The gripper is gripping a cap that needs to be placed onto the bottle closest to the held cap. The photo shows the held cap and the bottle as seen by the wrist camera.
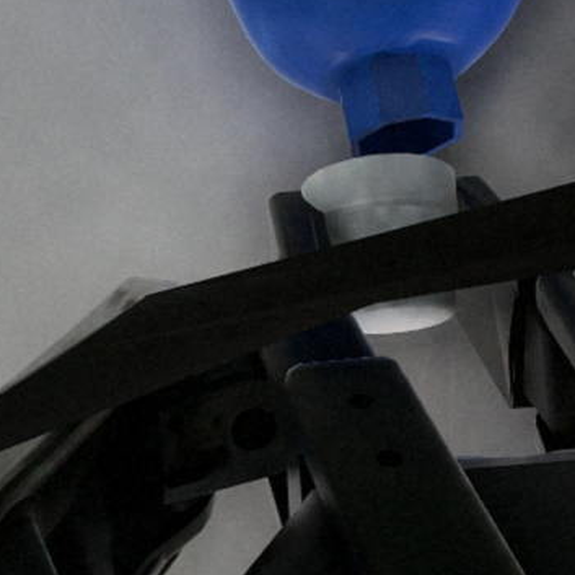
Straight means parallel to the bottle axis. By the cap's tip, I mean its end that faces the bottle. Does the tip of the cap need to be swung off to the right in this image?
No.
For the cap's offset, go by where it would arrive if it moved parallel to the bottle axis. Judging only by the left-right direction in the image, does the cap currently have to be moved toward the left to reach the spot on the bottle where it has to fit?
No
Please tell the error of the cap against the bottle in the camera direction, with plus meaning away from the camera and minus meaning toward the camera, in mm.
-2 mm
